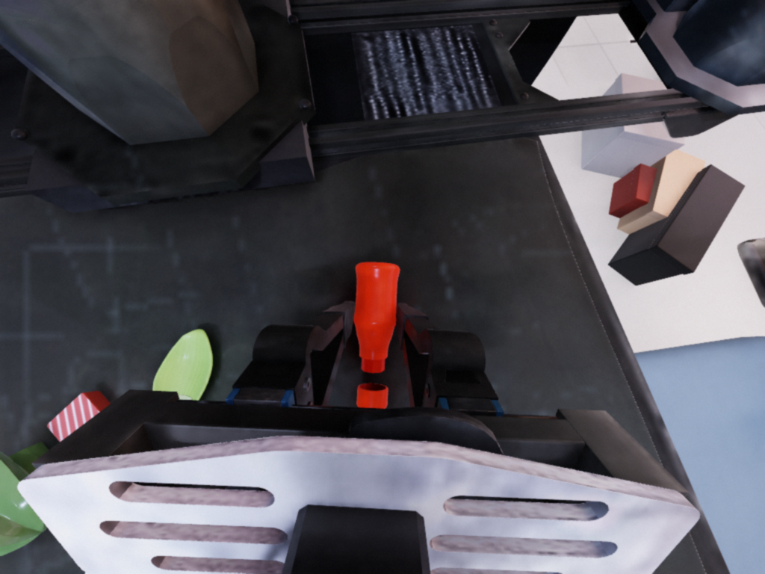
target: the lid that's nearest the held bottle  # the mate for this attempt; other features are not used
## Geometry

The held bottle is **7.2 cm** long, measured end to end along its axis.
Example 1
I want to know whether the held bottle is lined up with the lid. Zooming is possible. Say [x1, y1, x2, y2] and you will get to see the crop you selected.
[320, 280, 440, 400]
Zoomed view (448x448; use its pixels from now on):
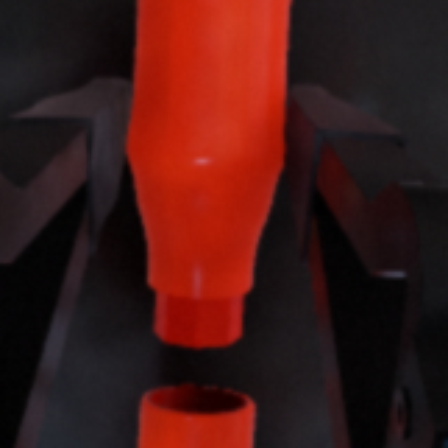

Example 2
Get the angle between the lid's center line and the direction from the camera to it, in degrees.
76

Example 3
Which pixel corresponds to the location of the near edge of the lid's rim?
(197, 413)

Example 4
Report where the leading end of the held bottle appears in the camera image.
(197, 333)

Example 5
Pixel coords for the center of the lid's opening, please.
(198, 399)

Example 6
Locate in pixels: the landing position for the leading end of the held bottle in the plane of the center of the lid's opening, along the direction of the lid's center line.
(194, 397)

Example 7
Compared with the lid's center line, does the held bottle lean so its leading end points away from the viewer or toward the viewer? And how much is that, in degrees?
7° away

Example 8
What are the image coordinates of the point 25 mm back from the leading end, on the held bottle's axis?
(204, 195)
